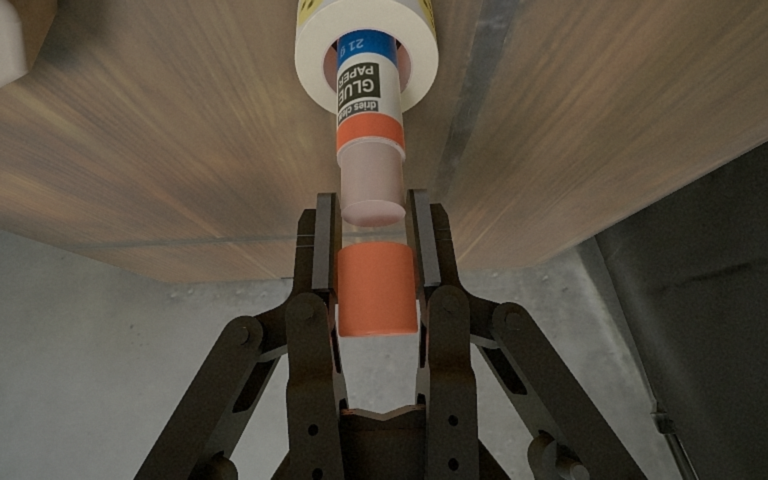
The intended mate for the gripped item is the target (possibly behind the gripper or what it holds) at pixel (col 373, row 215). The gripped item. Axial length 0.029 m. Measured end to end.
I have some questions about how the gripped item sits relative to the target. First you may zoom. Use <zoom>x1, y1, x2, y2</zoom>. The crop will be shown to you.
<zoom>270, 190, 510, 430</zoom>
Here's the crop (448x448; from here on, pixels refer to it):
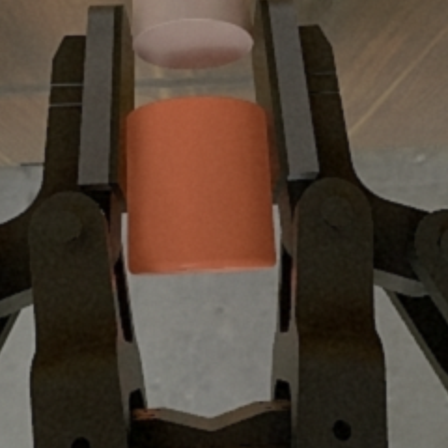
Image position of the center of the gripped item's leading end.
(196, 118)
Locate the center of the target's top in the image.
(193, 47)
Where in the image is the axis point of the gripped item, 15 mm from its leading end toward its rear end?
(199, 195)
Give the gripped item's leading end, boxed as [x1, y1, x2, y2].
[126, 95, 265, 136]
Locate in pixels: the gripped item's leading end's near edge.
(195, 96)
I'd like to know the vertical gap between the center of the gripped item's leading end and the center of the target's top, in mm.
13.7
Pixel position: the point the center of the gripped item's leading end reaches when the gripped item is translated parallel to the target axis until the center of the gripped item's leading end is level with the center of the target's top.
(193, 53)
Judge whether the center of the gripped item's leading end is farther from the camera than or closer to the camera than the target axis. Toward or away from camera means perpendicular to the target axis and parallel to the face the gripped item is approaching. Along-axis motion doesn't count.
Farther
